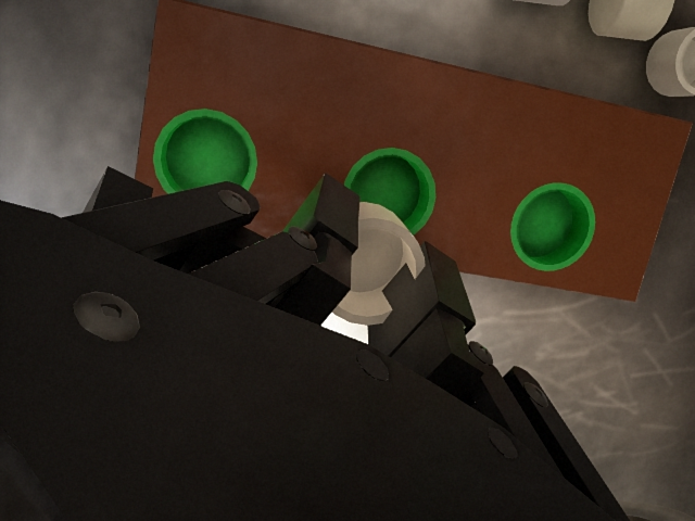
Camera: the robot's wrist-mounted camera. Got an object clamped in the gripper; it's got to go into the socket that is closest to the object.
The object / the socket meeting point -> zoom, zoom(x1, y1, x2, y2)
zoom(200, 70, 530, 400)
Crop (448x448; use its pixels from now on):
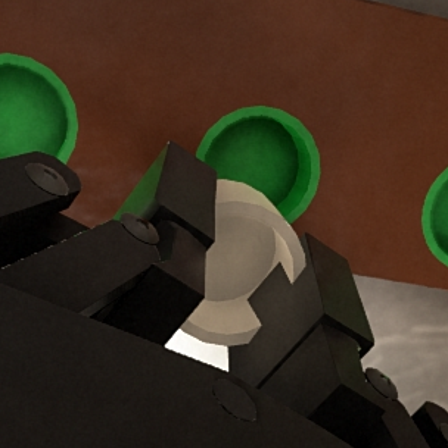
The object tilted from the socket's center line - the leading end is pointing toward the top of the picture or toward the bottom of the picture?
up
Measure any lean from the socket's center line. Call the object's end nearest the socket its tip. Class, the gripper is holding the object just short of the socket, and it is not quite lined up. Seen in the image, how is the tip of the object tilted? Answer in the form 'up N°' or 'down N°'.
up 2.9°
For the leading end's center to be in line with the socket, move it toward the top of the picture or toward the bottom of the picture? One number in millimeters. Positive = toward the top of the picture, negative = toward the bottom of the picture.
5.7
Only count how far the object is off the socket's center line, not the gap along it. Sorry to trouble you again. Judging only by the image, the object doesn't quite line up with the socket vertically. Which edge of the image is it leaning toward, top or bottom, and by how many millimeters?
Bottom, 5.7 mm
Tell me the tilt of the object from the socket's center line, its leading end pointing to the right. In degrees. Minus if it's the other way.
3.0
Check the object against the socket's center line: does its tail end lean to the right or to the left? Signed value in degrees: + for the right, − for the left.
-3.0
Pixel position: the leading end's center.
x=217, y=244
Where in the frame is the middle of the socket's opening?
x=257, y=171
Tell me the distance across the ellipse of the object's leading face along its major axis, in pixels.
134 px
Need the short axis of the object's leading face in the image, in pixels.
127 px
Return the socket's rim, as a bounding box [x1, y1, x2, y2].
[202, 115, 311, 226]
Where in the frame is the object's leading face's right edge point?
x=284, y=242
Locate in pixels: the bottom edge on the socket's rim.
x=256, y=226
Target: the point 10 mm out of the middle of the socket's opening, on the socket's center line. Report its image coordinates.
x=270, y=180
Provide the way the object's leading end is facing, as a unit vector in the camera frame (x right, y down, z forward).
[-0.10, -0.29, 0.95]
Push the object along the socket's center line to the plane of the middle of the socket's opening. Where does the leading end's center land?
x=188, y=205
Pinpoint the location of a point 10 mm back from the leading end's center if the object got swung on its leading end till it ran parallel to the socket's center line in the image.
x=231, y=261
